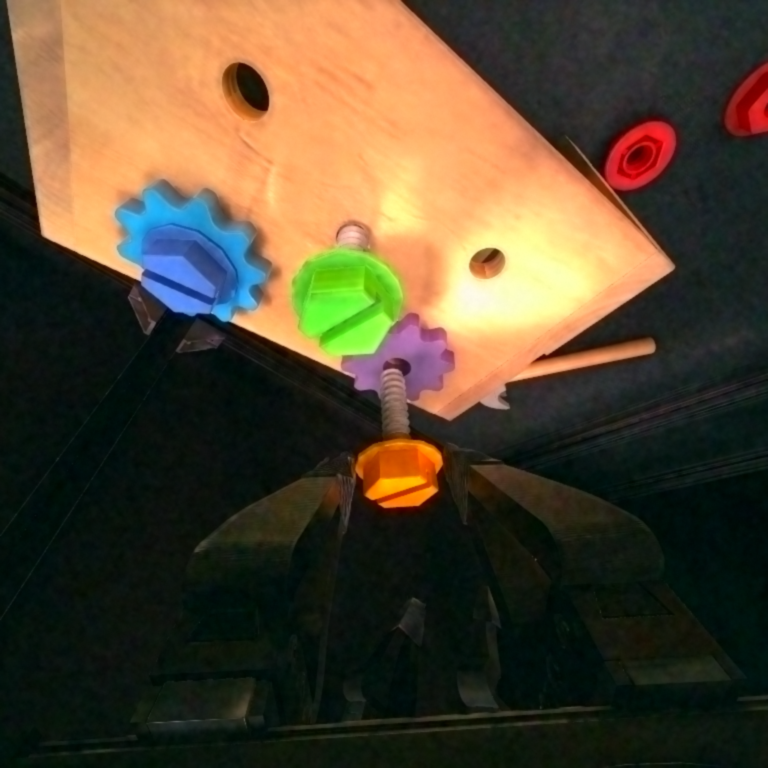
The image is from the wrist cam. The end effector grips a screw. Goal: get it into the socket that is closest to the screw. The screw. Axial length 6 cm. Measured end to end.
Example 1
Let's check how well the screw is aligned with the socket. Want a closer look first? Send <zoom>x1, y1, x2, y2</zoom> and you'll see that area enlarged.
<zoom>330, 360, 460, 490</zoom>
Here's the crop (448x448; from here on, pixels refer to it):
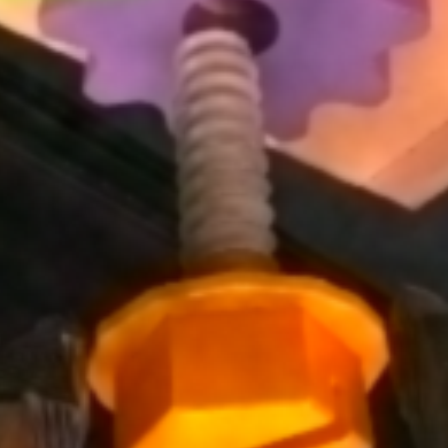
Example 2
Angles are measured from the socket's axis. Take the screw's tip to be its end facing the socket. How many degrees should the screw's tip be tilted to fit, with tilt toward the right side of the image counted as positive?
6.3°
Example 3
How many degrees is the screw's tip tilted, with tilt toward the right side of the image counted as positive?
-6.3°
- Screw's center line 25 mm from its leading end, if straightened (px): (199,202)
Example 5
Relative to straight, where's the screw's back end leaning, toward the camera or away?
It's leaning toward the camera.
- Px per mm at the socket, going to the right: 7.3
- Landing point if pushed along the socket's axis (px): (211,43)
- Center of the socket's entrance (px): (230,28)
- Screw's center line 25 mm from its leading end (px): (221,197)
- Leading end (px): (211,53)
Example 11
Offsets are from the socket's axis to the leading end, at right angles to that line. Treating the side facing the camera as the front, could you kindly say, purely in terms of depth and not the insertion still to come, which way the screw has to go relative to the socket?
Toward the front
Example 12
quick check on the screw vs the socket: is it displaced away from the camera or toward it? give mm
away from the camera, 3.4 mm
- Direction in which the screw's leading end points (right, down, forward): [-0.04, -0.73, 0.68]
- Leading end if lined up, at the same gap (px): (230,38)
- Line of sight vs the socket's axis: 47.2 degrees
